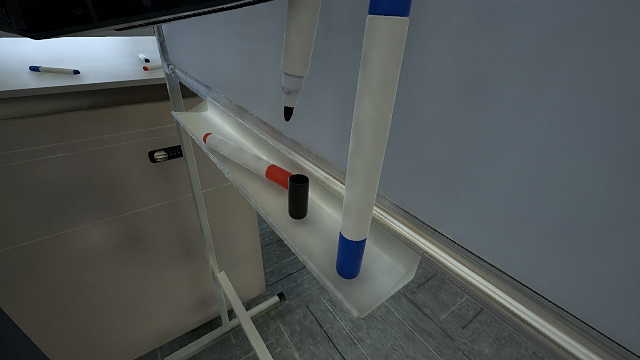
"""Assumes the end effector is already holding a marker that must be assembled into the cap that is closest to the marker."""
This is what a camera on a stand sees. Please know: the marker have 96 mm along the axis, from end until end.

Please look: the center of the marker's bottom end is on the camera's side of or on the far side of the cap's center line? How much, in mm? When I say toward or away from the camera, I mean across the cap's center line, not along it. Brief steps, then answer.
Leading end at (286, 121), cap at (298, 179)
Gap along the axis ≈ 31.6 mm
Pushed straight in, it lands at (288, 184)
Its miss has a component of 4.7 px towards the camera
Scale that way ≈ 1.07 px/mm
Offset = 4.7 / 1.07 = 4.4 mm
Final answer: 4.4 mm to the camera's side
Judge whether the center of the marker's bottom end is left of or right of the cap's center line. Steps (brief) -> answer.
Leading end at (286, 121), cap at (298, 179)
Gap along the axis ≈ 31.6 mm
Pushed straight in, it lands at (288, 184)
Its miss has a component of 10.1 px left
Scale that way ≈ 2.03 px/mm
Offset = 10.1 / 2.03 = 5.0 mm
Final answer: Left
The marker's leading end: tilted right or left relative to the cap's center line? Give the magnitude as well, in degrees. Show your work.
Leading end at (286, 121)
30 mm back along its center line: (298, 44)
If it were straight, that would be at (284, 42)
The difference has a component of 13.8 px right
At about 2.74 px/mm, that's 13.8 / 2.74 = 5.0 mm
Its tail end leans asin(5.0 / 30) = 10° that way, so its leading end points left
Final answer: 10° left
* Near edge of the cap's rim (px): (298, 184)
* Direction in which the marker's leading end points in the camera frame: [-0.20, 0.84, 0.51]
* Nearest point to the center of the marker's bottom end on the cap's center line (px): (298, 118)
